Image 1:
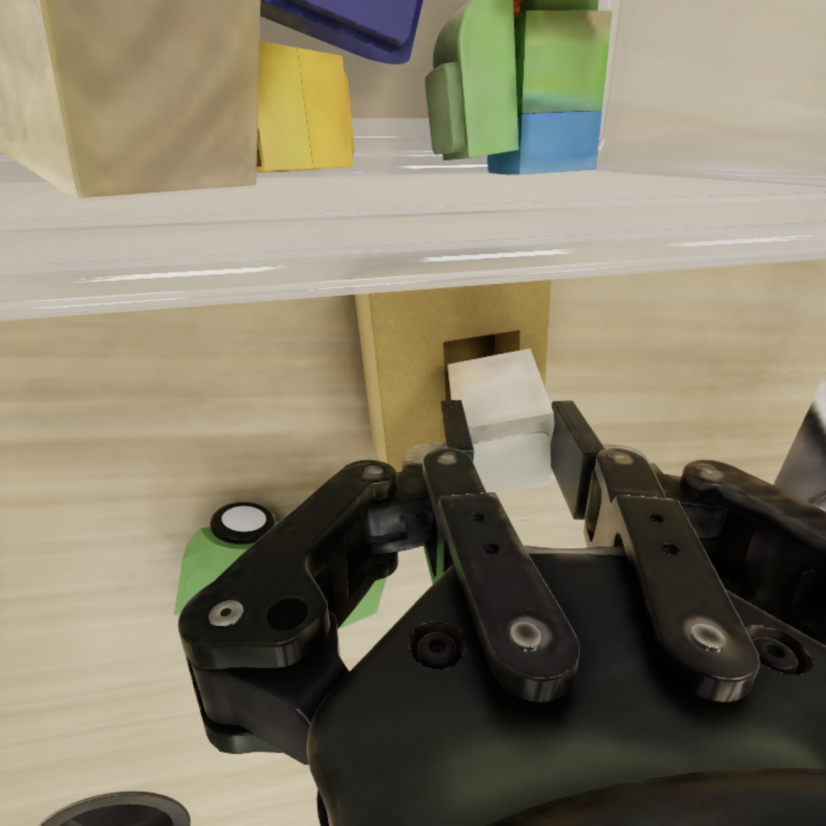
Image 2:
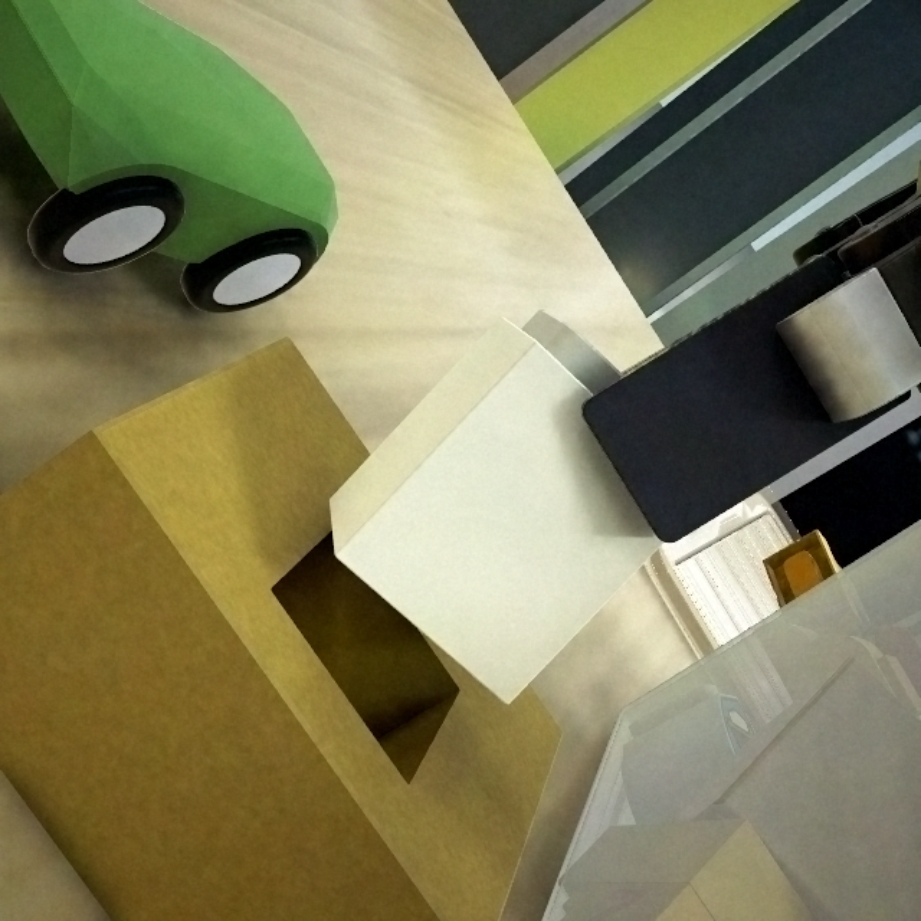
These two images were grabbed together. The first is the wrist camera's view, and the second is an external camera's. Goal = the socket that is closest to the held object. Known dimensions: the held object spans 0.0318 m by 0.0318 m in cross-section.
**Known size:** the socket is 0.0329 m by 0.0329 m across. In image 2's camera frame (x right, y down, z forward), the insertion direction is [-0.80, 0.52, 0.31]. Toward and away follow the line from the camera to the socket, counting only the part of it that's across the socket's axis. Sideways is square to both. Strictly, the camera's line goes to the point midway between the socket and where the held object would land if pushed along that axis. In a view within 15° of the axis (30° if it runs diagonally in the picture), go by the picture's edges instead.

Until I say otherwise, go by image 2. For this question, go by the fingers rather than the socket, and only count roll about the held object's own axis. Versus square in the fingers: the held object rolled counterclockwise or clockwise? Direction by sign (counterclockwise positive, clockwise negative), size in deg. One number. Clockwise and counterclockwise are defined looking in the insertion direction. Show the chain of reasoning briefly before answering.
Across its leading end, its midline runs from [330, 525] to [491, 666]
Square in the fingers, that would run from [331, 521] to [493, 672]
So it's rolled about 12° counterclockwise
=> 12
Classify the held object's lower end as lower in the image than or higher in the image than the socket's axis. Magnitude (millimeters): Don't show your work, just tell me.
higher, 2.7 mm
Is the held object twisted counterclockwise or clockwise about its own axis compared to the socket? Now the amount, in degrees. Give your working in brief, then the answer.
Across its leading end, its midline runs from [330, 525] to [491, 666]
Matched to the socket, that would run from [331, 521] to [493, 672]
So it's rolled about 11° counterclockwise
=> counterclockwise, 11°
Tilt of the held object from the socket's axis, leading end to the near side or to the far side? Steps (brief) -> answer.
If it were straight, the held object would be seen about 67° from end-on
It's seen about 81° from end-on
Its back end leans 81 - 67 = 14° to the far side, so its leading end points to the near side
=> near side
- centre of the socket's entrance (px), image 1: [482, 373]
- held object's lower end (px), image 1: [493, 388]
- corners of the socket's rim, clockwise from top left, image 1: [443, 341], [520, 330], [517, 402], [446, 415]
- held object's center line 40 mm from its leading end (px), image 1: [509, 459]
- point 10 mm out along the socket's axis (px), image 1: [491, 382]
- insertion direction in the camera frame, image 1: [-0.25, -0.42, 0.87]
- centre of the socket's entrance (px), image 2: [373, 643]
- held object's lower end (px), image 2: [412, 597]
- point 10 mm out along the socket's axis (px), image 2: [427, 610]
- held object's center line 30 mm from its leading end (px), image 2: [556, 445]
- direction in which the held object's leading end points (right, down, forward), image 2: [-0.68, 0.73, 0.07]
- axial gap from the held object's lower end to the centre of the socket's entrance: 9.7 mm
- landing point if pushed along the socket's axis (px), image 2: [360, 629]
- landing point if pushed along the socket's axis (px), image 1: [484, 379]
